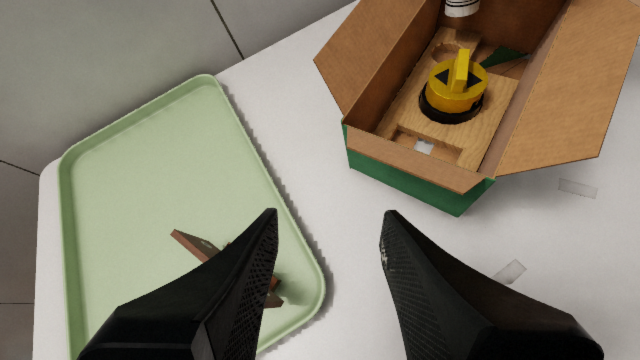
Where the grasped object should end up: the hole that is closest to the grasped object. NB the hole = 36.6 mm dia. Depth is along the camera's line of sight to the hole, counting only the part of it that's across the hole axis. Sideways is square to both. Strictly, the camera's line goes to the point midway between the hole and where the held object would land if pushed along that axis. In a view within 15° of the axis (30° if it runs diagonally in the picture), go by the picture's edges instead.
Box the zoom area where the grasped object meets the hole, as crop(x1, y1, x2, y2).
crop(410, 0, 510, 100)
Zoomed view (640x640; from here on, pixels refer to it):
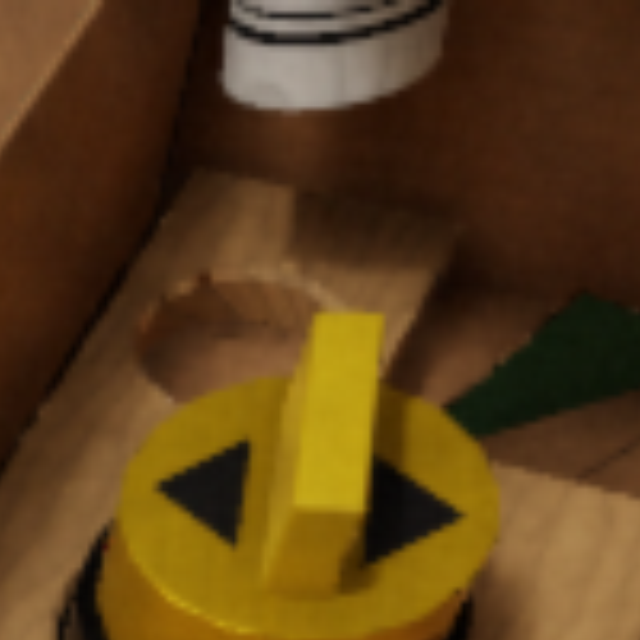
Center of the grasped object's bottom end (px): (328, 66)
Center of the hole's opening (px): (242, 340)
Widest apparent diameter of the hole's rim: 218 px
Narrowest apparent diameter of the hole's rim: 144 px
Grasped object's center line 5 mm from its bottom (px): (333, 34)
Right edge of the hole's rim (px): (351, 352)
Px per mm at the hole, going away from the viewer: 3.8
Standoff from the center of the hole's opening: 41.3 mm
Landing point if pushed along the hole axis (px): (266, 272)
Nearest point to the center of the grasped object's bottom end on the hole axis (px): (302, 138)
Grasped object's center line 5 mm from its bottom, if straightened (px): (337, 37)

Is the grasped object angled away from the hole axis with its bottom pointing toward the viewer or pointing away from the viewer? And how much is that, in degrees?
11.8° toward

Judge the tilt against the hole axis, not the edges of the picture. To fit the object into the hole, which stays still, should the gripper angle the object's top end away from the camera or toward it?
Angle the top end 11.8 degrees toward the camera.

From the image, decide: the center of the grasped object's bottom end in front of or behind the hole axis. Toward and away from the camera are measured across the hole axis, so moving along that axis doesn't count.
Behind

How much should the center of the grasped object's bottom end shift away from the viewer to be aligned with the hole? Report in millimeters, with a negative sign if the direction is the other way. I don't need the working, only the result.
-18.9

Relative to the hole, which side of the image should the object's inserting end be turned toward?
Left

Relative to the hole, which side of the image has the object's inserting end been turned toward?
Right
